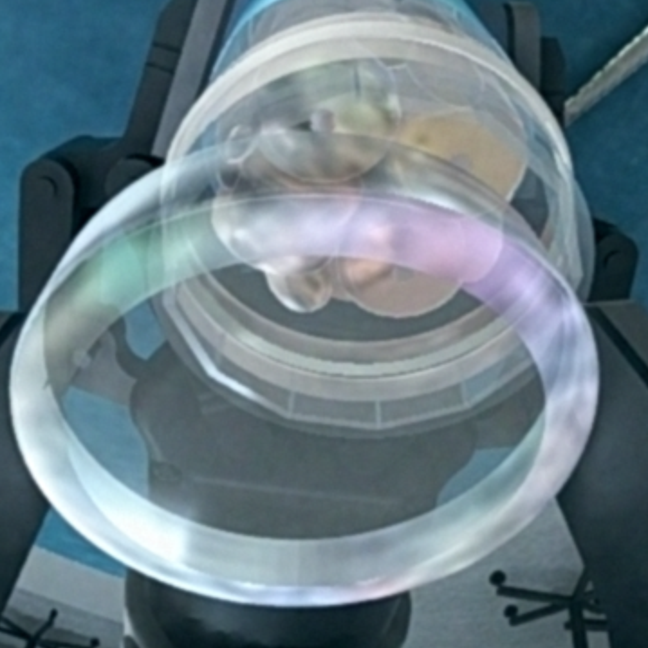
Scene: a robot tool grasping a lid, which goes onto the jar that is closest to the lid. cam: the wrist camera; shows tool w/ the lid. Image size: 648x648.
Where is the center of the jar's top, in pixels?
(379, 296)
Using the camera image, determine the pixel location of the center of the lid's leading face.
(305, 387)
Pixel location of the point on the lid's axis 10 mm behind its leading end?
(307, 458)
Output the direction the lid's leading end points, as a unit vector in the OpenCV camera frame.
[0.06, -0.41, 0.91]
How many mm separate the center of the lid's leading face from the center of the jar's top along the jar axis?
11 mm
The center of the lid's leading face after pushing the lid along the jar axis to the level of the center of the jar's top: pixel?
(311, 316)
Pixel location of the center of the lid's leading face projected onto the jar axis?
(381, 368)
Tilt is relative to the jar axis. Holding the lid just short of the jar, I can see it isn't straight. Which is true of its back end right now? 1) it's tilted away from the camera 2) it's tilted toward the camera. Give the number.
2
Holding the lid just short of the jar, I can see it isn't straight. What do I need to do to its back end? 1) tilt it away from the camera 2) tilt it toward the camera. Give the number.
1
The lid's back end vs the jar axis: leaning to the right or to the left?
Right
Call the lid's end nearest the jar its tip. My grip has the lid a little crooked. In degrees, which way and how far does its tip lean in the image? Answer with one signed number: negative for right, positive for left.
5.1°
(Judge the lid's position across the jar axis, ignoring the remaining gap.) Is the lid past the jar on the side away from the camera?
Yes
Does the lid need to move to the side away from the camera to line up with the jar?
No
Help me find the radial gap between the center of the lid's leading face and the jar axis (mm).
8
